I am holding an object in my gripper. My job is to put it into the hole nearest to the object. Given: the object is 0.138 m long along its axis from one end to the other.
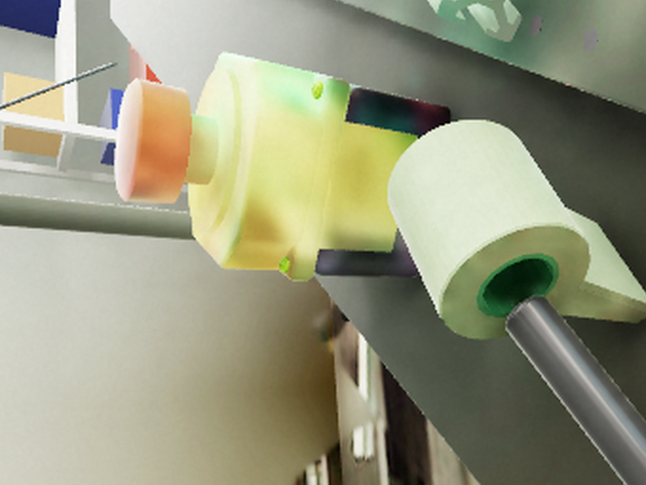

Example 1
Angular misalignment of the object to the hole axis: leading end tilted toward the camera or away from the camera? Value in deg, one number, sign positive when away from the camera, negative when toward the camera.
-13

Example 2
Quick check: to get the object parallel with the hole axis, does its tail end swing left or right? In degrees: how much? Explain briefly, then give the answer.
Leading end at [522, 308]
30 mm back along its center line: [608, 417]
If it were straight, that would be at [585, 421]
The difference has a component of 22.0 px right
At about 5.0 px/mm, that's 22.0 / 5.0 = 4.4 mm
Its tail end leans asin(4.4 / 30) = 8° that way, so its leading end points left
=> Left, 8 degrees

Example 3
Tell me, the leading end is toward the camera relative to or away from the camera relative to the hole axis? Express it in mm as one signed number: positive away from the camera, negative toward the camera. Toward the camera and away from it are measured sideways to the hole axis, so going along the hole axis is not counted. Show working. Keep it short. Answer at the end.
Leading end at [522, 308], hole at [518, 286]
Gap along the axis ≈ 2.6 mm
Pushed straight in, it lands at [517, 299]
Its miss has a component of 11.0 px away from the camera
Scale that way ≈ 2.62 px/mm
Offset = 11.0 / 2.62 = 4.2 mm
=> 4.2

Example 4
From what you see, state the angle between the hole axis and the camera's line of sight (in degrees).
55 degrees
